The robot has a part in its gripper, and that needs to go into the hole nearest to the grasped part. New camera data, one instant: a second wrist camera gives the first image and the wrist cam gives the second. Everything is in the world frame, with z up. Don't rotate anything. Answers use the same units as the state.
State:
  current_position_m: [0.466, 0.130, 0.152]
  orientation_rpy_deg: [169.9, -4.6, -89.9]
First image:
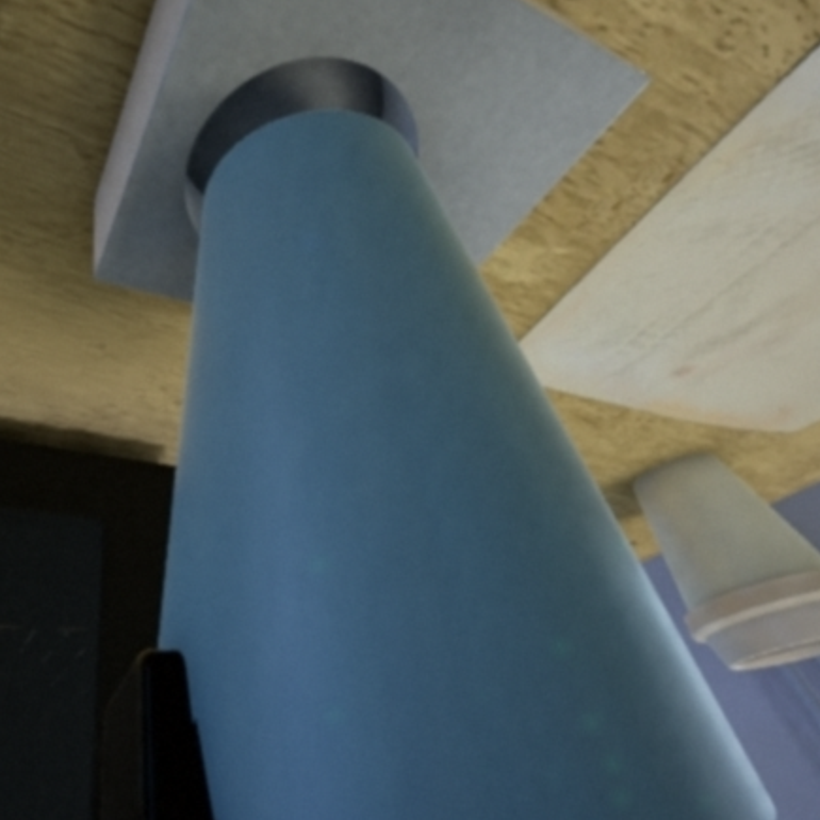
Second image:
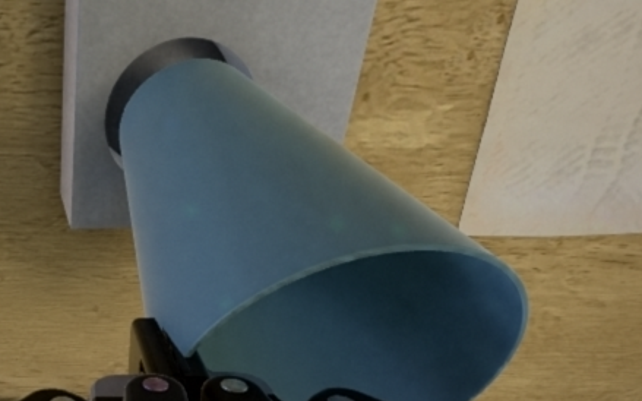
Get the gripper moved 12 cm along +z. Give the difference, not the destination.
[0.000, 0.000, 0.120]

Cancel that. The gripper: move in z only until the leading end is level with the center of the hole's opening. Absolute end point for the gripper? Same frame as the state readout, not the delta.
[0.466, 0.130, 0.146]

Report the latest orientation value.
[169.9, -4.6, -89.9]
